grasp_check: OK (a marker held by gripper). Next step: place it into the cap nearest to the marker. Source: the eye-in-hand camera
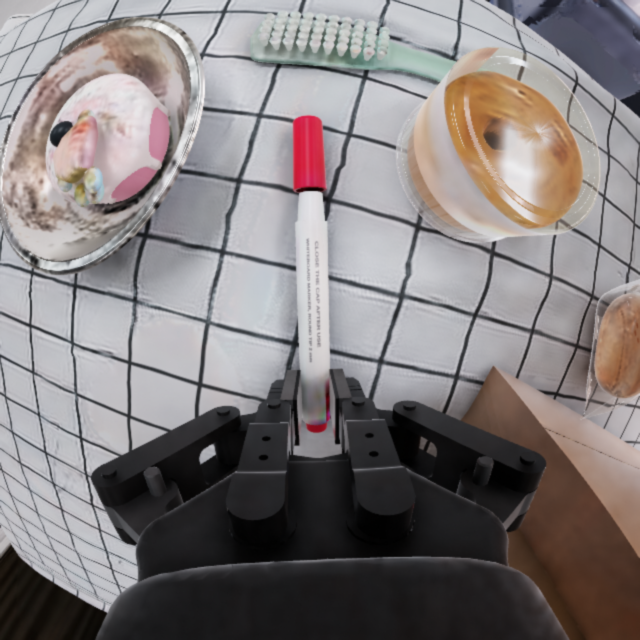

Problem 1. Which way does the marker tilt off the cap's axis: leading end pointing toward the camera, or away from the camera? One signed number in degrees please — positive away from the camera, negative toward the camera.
1

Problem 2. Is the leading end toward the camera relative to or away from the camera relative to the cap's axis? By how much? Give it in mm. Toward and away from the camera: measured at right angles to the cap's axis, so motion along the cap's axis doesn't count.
Unclear from this view: somewhere between 7 mm toward and 3 mm away. I'd look again from closer, or from another side.

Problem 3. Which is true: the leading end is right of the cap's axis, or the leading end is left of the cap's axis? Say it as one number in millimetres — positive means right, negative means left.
0

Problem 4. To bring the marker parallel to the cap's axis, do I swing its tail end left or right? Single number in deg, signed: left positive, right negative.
-1

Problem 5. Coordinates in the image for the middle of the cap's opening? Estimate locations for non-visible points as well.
[309, 190]

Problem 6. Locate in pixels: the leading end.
[310, 193]

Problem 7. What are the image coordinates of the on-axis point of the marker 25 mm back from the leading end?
[311, 245]

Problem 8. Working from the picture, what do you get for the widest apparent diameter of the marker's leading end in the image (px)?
24

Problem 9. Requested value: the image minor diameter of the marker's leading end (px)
5

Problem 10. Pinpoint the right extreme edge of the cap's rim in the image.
[324, 189]

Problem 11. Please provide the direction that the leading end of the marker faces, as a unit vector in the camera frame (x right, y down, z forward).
[-0.02, -0.98, -0.18]

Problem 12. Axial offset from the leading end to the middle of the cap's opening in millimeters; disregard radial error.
2 mm

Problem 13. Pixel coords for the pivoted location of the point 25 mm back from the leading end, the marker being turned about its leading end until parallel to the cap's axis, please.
[312, 245]

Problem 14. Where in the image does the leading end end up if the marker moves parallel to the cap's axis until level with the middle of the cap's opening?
[310, 189]

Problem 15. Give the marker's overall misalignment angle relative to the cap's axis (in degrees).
2
